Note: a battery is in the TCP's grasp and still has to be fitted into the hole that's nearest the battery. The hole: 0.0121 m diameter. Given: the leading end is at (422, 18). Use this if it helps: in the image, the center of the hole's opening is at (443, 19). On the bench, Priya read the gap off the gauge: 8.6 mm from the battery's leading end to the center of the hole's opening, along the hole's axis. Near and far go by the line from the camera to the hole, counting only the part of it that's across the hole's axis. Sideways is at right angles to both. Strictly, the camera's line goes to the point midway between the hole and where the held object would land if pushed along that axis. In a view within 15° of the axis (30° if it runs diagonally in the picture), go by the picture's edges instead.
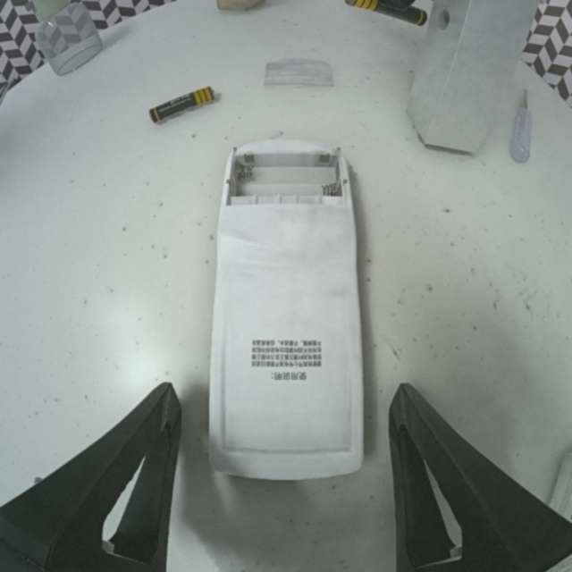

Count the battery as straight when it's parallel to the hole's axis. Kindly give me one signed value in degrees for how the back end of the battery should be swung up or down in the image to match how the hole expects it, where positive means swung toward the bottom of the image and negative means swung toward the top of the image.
+6°
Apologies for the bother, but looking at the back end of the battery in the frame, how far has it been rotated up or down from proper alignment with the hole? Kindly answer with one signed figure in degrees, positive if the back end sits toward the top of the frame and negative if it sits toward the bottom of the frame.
+6°
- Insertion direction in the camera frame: [1.00, -0.01, 0.00]
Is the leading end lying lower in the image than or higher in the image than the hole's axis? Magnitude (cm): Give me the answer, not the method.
0.29 cm lower
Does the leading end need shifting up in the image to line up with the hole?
Yes
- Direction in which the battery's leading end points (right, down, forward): [0.96, -0.15, 0.22]
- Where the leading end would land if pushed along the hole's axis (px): (437, 22)
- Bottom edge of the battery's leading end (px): (420, 26)
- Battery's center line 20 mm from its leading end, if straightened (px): (386, 10)
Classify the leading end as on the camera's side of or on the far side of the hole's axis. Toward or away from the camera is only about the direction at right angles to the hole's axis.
Far side
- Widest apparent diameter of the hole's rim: 21 px
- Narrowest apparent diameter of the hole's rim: 11 px
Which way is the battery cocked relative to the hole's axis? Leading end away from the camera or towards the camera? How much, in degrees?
14° away
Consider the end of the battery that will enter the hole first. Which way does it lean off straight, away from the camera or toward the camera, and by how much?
Away from the camera, 14°
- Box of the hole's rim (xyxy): [438, 9, 449, 30]
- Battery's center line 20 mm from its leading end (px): (390, 7)
